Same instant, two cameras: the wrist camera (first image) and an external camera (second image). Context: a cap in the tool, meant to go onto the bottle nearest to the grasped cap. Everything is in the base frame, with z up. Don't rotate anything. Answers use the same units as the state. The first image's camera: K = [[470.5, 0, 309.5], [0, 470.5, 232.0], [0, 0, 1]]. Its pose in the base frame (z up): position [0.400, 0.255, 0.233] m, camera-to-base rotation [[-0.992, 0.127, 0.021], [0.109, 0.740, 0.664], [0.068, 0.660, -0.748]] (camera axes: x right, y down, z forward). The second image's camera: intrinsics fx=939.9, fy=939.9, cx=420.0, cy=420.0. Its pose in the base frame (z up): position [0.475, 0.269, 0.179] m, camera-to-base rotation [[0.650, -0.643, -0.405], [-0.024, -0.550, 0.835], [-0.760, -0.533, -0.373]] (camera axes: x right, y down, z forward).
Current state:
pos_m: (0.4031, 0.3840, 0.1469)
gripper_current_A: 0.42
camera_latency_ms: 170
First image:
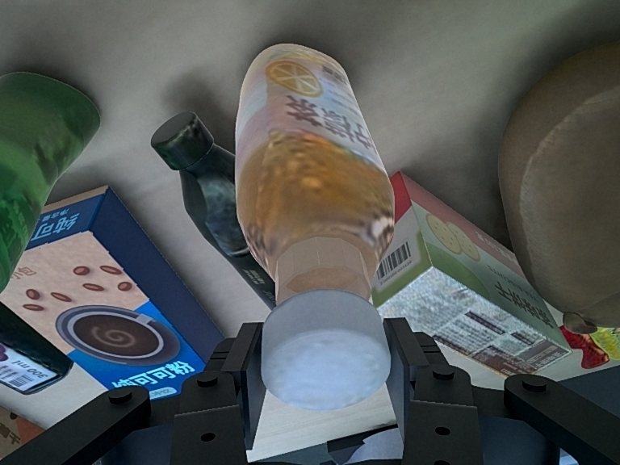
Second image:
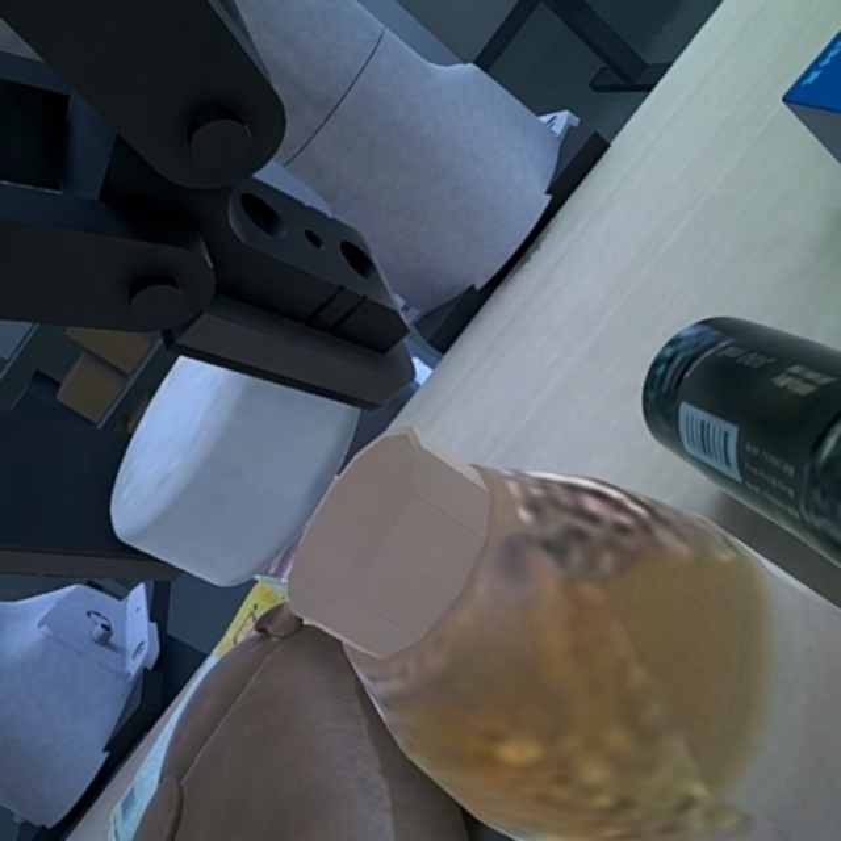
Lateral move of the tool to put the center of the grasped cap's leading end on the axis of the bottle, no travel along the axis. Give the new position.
(0.4013, 0.3841, 0.1469)
